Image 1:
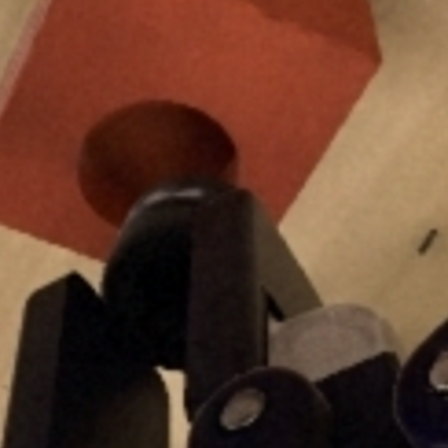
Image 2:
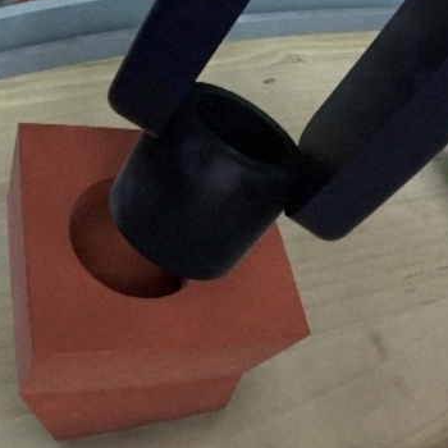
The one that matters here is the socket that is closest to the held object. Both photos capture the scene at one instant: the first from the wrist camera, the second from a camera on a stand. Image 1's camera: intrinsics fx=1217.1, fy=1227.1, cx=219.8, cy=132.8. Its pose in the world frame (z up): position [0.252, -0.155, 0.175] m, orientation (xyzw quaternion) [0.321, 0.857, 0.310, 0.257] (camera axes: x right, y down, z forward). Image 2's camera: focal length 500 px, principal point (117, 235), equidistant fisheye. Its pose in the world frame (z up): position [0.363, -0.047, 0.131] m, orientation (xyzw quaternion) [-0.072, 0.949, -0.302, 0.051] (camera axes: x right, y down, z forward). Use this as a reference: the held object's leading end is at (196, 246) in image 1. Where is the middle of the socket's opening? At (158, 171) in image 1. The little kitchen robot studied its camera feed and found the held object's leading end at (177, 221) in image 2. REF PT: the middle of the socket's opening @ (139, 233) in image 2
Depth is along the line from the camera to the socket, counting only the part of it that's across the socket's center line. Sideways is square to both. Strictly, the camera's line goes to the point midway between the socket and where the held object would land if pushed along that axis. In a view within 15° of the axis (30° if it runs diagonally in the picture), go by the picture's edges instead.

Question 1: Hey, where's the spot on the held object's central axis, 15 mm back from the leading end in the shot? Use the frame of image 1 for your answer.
(182, 297)
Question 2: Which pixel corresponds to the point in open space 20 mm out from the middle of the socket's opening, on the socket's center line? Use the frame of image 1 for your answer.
(152, 262)
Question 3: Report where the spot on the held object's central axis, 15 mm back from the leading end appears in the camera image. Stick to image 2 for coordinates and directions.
(234, 139)
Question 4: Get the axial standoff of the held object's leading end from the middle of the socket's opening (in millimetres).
13.8 mm
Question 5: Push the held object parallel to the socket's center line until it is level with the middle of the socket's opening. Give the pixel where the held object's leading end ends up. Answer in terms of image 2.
(146, 265)
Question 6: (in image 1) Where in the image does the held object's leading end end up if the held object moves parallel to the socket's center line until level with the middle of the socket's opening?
(197, 185)
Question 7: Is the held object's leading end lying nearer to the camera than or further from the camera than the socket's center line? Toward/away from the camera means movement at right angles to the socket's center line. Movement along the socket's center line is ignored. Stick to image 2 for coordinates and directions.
nearer
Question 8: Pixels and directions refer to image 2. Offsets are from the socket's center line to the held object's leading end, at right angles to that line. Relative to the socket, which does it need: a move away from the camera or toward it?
away
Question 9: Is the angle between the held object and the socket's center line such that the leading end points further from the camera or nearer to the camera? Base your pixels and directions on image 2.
nearer
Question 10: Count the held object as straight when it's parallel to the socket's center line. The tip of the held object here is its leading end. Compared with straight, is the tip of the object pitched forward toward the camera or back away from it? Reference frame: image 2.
The tip is pitched forward toward the camera.
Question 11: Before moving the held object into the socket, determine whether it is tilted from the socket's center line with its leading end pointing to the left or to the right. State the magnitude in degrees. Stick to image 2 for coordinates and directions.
left, 1°
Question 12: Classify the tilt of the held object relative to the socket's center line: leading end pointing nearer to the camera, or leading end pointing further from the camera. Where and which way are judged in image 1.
further
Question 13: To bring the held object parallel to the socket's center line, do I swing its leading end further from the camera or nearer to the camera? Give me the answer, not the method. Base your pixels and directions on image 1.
nearer
